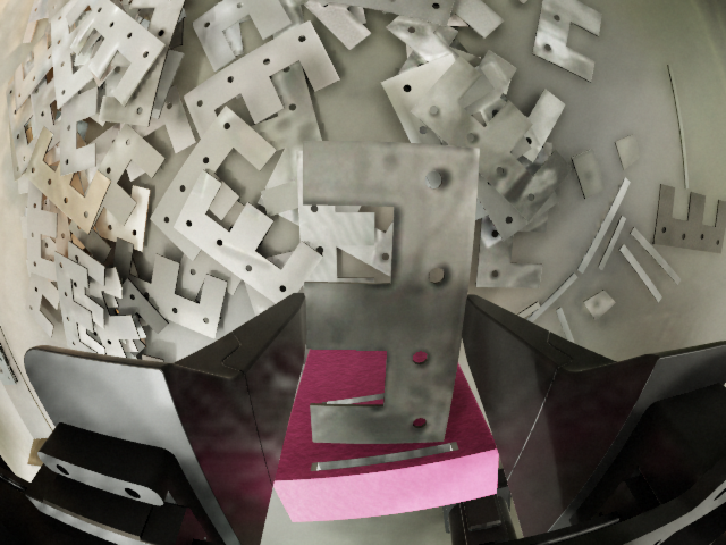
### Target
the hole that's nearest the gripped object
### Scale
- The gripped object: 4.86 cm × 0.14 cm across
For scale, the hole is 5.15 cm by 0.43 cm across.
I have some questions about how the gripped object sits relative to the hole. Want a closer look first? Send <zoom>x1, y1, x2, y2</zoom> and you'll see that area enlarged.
<zoom>110, 105, 550, 545</zoom>
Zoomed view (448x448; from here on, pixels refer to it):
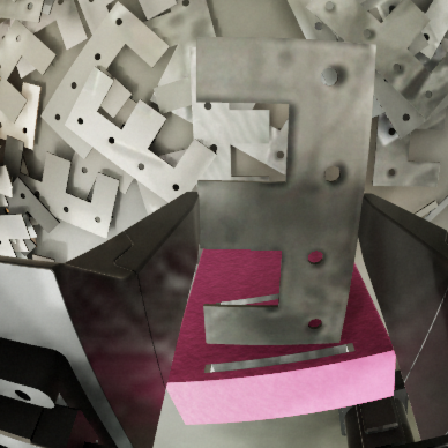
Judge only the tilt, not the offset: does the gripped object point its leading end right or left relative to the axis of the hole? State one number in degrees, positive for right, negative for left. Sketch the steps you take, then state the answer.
Leading end at x=273, y=343
50 mm back along its center line: x=280, y=220
If it were straight, that would be at x=245, y=220
The difference has a component of 34.2 px right
At about 3.35 px/mm, that's 34.2 / 3.35 = 10.2 mm
Its tail end leans asin(10.2 / 50) = 12° that way, so its leading end points left
Answer: -12
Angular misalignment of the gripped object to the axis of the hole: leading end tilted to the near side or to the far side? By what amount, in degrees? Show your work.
If it were straight, the gripped object would be seen about 48° from end-on
It's seen about 46° from end-on
Its tail end leans 48 - 46 = 2° to the near side, so its leading end points to the far side
Answer: 2 degrees to the far side
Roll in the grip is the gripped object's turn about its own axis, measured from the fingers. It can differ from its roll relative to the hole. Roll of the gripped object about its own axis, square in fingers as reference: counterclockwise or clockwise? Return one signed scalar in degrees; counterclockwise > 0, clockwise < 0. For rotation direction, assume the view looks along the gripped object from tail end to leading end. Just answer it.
-1
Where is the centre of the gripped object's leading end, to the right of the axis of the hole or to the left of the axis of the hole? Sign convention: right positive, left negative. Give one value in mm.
-0.4
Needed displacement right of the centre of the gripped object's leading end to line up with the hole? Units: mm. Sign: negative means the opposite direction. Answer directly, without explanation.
0.4
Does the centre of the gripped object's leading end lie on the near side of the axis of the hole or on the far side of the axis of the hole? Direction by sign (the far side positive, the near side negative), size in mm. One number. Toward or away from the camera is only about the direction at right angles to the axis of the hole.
1.6
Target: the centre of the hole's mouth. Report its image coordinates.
x=278, y=360
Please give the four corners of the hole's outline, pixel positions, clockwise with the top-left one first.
x=211, y=364, x=346, y=344, x=348, y=351, x=210, y=372
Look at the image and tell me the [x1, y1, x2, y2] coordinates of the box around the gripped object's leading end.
[206, 340, 339, 343]
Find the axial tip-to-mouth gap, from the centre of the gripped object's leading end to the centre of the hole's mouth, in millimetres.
7.6
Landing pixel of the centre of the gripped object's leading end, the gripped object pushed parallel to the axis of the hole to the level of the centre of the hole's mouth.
x=276, y=357
